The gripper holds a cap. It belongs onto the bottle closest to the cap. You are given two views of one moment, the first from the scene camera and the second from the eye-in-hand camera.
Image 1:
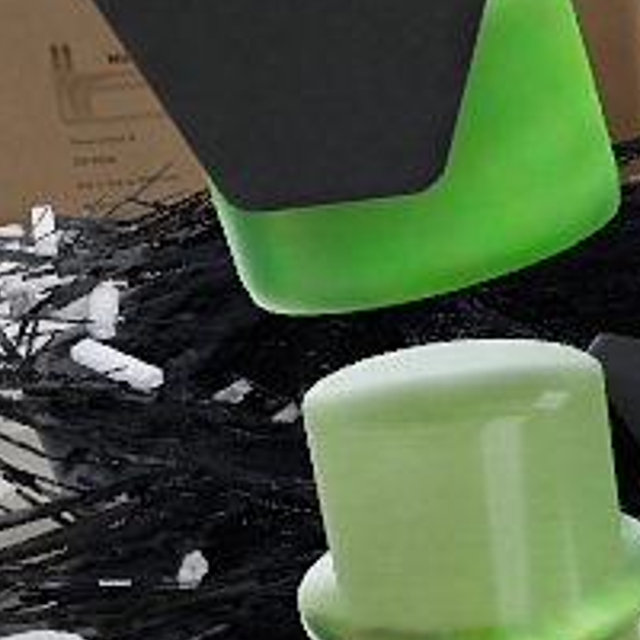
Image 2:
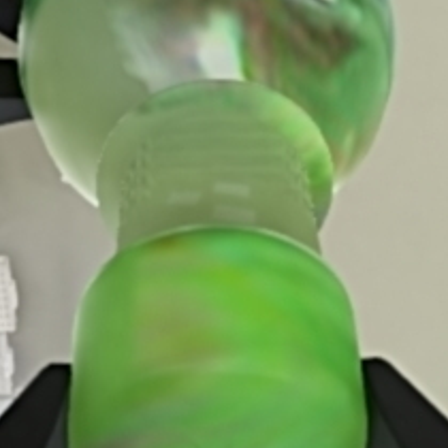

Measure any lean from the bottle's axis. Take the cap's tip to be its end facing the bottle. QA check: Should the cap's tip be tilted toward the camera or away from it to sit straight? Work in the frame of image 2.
The tip should be tilted 7.6° away from the camera.
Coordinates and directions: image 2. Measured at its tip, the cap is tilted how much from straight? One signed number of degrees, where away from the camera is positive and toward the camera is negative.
-7.6°
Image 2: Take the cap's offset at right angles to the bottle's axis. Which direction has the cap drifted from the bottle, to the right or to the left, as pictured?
It has drifted to the left.
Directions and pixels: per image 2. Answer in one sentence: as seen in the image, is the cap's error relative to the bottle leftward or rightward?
Its error is leftward.
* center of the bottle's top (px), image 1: (452, 384)
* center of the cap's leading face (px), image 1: (435, 244)
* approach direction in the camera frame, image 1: [0.10, 0.91, 0.41]
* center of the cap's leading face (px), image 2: (214, 324)
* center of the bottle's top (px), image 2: (218, 266)
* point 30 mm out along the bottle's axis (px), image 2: (222, 446)
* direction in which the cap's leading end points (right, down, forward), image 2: [0.04, -0.46, 0.89]
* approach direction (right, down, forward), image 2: [0.05, -0.34, 0.94]
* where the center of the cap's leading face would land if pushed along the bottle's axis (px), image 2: (213, 265)
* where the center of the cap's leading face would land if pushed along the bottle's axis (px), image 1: (454, 381)
